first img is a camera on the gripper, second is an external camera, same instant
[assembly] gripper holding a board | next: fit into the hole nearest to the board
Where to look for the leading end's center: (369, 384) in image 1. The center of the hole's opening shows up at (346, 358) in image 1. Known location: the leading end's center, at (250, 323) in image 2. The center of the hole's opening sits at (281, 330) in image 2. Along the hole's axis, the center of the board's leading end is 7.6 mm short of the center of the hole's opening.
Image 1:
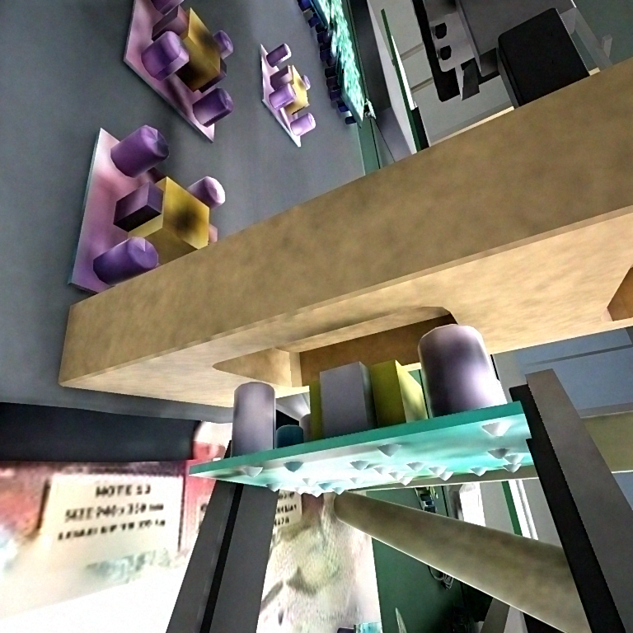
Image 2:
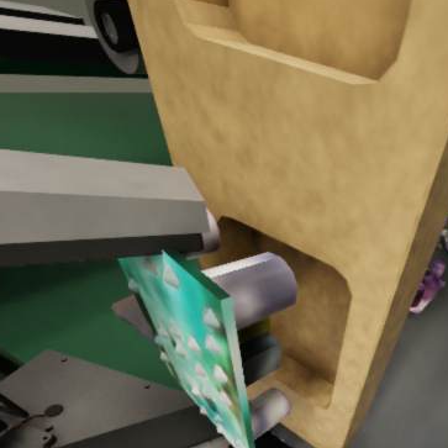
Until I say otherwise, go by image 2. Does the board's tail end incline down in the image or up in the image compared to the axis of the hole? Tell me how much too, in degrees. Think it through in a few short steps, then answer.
Leading end at (250, 323)
10 mm back along its center line: (212, 339)
If it were straight, that would be at (217, 345)
The difference has a component of 7.4 px up in the image
At about 4.64 px/mm, that's 7.4 / 4.64 = 1.6 mm
Its tail end leans asin(1.6 / 10) = 9° that way, so its leading end points down in the image
=> 9 degrees up

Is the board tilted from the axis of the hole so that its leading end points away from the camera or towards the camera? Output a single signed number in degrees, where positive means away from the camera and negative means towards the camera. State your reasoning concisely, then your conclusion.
If it were straight, the board would be seen about 62° from end-on
It's seen about 66° from end-on
Its tail end leans 66 - 62 = 4° away from the camera, so its leading end points towards the camera
=> -4

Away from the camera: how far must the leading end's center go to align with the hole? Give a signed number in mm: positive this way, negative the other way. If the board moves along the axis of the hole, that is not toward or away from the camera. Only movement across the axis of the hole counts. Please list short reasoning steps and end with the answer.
Image 2: leading end at (250, 323), hole at (281, 330)
Image 1: leading end at (369, 384), hole at (346, 358)
Let g be the gap along the axis, d the offset away from image 2's camera, and s the offset downward in image 2
s ≈ -6.1 mm
In image 2 it looks 5.0 mm out along the axis: 0.84 g + 0.53 d + 0.02 s = 5.0
In image 1 it looks 4.0 mm across the axis (right is positive): -0.96 d - 0.28 s = 4.0
Solving: g = 7.6 mm, d = -2.4 mm
=> 2.4

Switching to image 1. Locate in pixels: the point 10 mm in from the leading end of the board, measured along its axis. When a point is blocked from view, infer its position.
(376, 433)

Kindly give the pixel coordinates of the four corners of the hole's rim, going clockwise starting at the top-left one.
(200, 366), (445, 299), (474, 350), (294, 388)

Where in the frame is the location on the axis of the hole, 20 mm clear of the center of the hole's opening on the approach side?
(358, 450)

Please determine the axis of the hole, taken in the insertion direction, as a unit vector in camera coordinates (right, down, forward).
[-0.10, -0.92, 0.37]

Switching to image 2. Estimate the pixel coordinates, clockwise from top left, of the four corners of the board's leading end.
(190, 190), (303, 268), (292, 417), (224, 350)

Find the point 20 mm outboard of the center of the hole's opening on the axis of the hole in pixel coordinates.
(224, 374)

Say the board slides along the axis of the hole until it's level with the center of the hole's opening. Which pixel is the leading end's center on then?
(271, 309)

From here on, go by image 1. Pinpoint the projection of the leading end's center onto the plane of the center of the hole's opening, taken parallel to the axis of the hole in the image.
(364, 349)
